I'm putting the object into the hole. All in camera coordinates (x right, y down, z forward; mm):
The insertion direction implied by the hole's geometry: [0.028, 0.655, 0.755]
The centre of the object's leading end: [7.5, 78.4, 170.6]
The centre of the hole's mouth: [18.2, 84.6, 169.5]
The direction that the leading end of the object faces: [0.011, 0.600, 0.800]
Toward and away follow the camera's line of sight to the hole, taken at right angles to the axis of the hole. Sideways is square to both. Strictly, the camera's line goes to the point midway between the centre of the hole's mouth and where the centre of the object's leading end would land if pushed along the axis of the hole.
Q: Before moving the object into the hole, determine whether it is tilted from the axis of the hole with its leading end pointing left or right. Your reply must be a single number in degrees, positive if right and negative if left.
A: -2
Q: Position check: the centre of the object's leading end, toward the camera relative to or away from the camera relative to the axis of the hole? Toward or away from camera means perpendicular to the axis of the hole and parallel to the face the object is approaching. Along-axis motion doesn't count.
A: Away
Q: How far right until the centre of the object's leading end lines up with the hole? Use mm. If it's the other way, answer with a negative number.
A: 11.3
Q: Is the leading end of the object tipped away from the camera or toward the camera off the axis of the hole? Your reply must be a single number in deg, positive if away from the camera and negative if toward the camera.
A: 4
